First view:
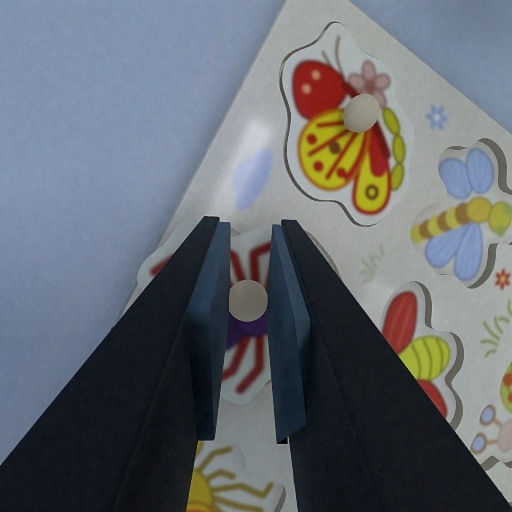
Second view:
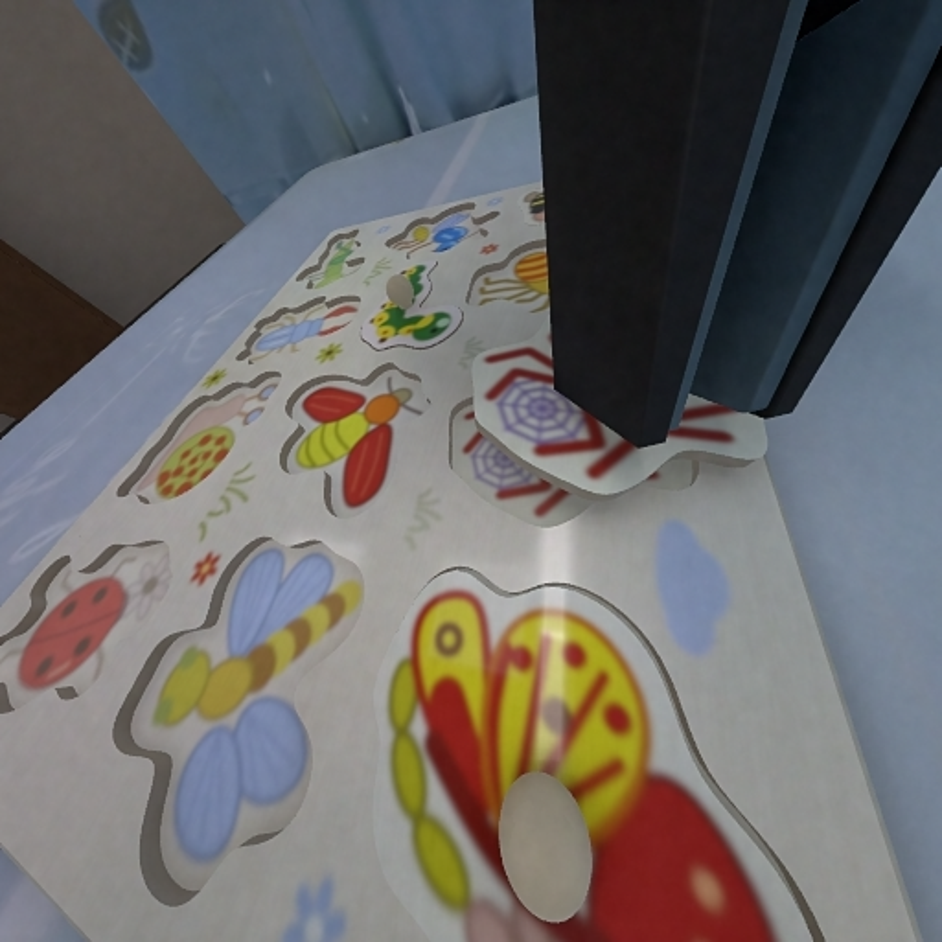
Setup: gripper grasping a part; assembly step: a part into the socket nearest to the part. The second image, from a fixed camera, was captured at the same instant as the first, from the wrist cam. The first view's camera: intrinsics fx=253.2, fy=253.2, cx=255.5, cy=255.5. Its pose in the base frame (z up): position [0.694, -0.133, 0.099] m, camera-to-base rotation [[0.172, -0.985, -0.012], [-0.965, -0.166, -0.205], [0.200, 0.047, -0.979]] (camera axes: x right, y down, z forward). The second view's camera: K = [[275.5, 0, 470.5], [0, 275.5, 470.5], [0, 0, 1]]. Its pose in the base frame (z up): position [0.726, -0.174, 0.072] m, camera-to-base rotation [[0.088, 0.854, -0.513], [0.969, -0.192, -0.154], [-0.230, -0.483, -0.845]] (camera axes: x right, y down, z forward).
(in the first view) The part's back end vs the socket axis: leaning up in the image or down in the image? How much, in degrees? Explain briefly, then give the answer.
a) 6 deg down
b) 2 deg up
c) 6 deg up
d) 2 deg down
Leading end at (240, 306)
10 mm back along its center line: (239, 313)
If it were straight, that would be at (245, 315)
The difference has a component of 1.4 px up in the image
At about 3.34 px/mm, that's 1.4 / 3.34 = 0.4 mm
Its back end leans asin(0.4 / 10) = 2° that way, so its leading end points down in the image
So: b
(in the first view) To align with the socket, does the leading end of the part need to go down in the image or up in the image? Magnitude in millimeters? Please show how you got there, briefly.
Leading end at (240, 306), socket at (263, 303)
Gap along the axis ≈ 8.4 mm
Pushed straight in, it lands at (237, 301)
Its miss has a component of 3.3 px up in the image
Scale that way ≈ 2.67 px/mm
Offset = 3.3 / 2.67 = 1.2 mm
So: 1.2 mm down
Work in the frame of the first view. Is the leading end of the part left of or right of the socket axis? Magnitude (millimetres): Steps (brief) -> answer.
Leading end at (240, 306), socket at (263, 303)
Gap along the axis ≈ 8.4 mm
Pushed straight in, it lands at (237, 301)
Its miss has a component of 26.2 px left
Scale that way ≈ 2.66 px/mm
Offset = 26.2 / 2.66 = 9.8 mm
So: 9.8 mm left
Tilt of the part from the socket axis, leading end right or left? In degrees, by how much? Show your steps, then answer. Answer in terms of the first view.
Leading end at (240, 306)
10 mm back along its center line: (239, 313)
If it were straight, that would be at (245, 315)
The difference has a component of 5.6 px left
At about 3.36 px/mm, that's 5.6 / 3.36 = 1.7 mm
Its back end leans asin(1.7 / 10) = 10° that way, so its leading end points right
So: 10 deg right
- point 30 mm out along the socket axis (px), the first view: (290, 330)
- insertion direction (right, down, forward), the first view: [-0.20, -0.05, 0.98]
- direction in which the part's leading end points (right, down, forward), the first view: [-0.03, -0.01, 1.00]
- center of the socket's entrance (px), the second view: (563, 420)
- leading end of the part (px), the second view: (604, 389)
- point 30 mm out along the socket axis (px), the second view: (571, 321)
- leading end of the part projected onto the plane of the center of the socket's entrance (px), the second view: (599, 411)
